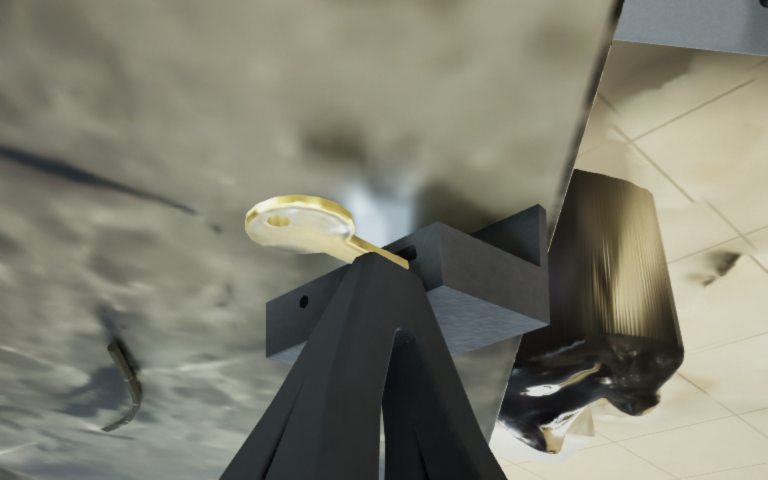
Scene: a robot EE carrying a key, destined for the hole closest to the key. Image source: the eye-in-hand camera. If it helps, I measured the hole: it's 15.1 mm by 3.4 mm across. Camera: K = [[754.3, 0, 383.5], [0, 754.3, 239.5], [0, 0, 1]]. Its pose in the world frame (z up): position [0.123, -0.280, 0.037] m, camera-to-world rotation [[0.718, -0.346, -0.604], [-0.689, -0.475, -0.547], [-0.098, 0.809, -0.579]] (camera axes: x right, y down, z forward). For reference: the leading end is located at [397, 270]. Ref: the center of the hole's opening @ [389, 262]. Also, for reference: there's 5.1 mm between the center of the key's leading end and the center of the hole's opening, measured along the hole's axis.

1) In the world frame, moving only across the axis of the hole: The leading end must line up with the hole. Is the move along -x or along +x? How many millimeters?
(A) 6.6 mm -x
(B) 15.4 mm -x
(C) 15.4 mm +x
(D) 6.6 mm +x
A
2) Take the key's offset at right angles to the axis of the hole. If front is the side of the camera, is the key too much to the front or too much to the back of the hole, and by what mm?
Too much to the front, 8.5 mm.
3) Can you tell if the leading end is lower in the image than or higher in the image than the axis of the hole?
lower
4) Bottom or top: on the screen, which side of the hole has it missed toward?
bottom
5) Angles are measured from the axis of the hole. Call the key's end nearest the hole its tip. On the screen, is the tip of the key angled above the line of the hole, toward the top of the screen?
No
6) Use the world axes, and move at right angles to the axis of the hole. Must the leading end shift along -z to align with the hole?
yes
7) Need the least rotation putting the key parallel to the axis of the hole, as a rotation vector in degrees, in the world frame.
[3, 0, 1]
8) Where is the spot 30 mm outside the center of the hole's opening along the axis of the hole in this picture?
[276, 220]
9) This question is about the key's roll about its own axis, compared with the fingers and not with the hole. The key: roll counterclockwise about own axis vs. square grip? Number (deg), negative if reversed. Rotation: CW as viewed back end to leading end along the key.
0
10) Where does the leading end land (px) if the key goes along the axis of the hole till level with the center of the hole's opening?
[415, 276]
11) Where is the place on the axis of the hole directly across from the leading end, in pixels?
[372, 256]
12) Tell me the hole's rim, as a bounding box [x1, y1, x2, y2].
[363, 242, 417, 281]
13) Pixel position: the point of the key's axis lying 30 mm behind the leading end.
[279, 217]
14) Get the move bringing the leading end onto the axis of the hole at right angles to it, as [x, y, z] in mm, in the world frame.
[-6.6, 1.3, -5.3]
